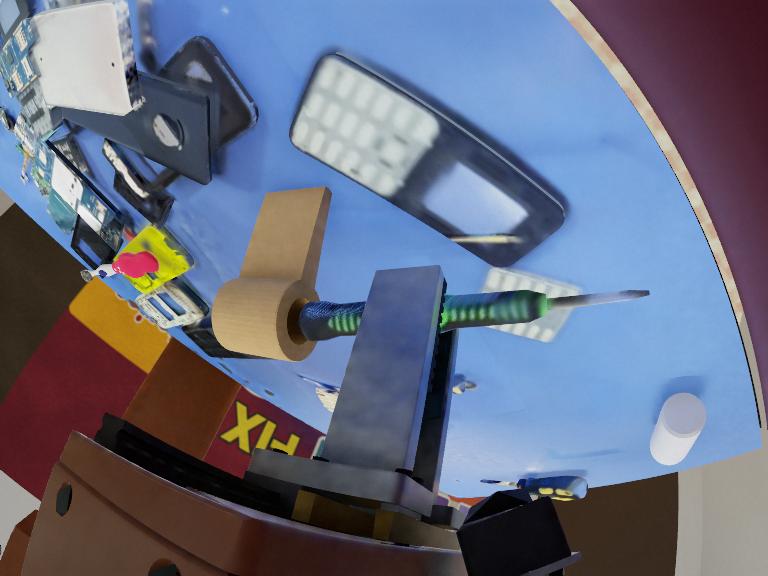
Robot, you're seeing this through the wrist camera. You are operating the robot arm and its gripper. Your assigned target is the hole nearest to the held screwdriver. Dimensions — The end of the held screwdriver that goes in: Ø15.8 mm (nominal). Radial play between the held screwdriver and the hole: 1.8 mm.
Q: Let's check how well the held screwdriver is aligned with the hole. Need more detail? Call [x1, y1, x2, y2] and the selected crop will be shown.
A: [270, 270, 370, 370]
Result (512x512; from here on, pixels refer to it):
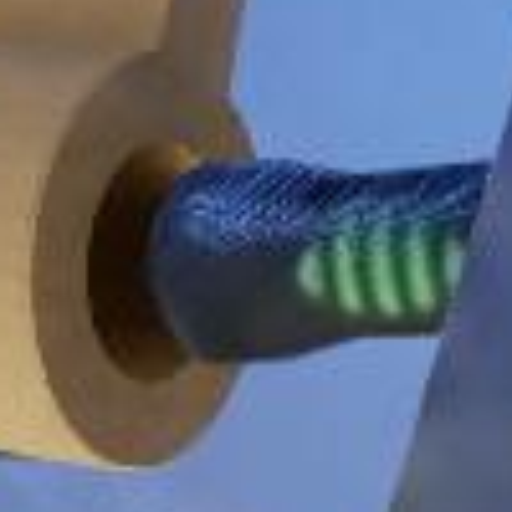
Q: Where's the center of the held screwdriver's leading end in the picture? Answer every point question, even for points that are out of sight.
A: (184, 266)
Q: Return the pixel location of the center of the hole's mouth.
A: (158, 262)
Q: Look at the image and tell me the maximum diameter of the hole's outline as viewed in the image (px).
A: 243 px
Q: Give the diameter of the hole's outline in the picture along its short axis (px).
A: 135 px
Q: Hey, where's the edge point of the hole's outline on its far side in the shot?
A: (223, 268)
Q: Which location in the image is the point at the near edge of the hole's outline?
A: (86, 255)
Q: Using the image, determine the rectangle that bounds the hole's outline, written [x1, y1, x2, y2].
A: [86, 141, 223, 383]
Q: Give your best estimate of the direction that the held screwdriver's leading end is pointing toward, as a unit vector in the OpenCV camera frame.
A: [-0.93, 0.09, 0.36]
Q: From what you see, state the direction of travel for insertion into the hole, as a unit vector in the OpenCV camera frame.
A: [-0.93, -0.04, 0.38]
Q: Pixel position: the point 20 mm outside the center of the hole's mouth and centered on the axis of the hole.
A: (378, 283)
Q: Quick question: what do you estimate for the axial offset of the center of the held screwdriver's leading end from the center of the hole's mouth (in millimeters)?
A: 2 mm
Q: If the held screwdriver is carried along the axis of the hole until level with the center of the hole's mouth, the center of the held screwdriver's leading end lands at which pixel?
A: (162, 264)
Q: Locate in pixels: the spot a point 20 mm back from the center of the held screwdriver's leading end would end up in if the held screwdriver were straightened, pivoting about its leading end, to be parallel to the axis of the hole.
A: (407, 287)
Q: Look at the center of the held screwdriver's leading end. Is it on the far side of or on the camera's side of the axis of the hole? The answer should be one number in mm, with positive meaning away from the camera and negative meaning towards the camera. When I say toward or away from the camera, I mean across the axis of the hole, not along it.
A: 1
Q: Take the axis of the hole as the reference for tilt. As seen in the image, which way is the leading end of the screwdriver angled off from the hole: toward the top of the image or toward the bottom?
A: bottom
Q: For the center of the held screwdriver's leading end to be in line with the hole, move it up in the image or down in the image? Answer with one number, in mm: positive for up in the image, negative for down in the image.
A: 0
